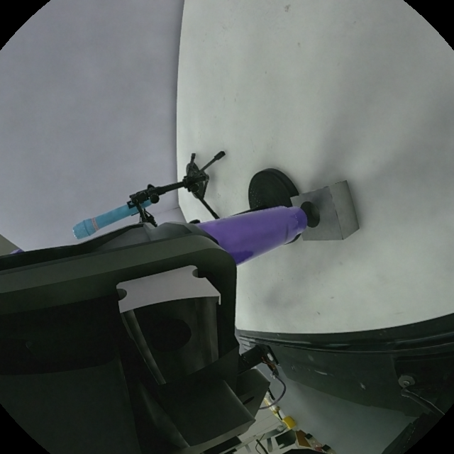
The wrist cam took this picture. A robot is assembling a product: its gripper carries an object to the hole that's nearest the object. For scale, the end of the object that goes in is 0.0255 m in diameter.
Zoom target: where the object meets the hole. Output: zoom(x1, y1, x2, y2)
zoom(200, 160, 350, 310)
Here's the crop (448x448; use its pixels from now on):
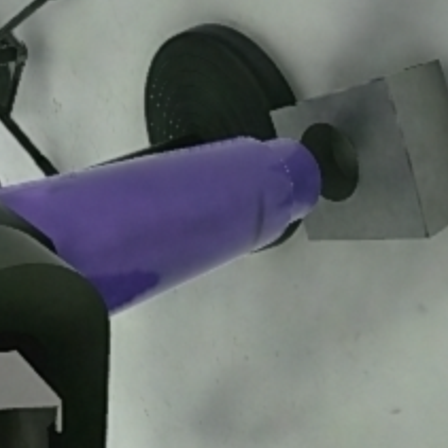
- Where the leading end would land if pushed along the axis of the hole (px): x=328, y=160
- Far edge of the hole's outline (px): x=303, y=173
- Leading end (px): x=288, y=178
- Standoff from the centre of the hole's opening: 18.9 mm
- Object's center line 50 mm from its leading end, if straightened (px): x=153, y=235
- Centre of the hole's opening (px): x=327, y=162
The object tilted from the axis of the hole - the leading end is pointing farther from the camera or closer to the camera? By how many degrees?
Farther, 16°
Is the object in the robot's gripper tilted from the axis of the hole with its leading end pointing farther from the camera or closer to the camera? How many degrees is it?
Farther, 16°
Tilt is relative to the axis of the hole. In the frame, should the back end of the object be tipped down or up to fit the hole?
down
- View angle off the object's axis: 35°
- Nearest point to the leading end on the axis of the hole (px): x=287, y=180
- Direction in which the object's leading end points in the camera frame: [0.79, -0.21, 0.57]
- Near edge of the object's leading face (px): x=319, y=165
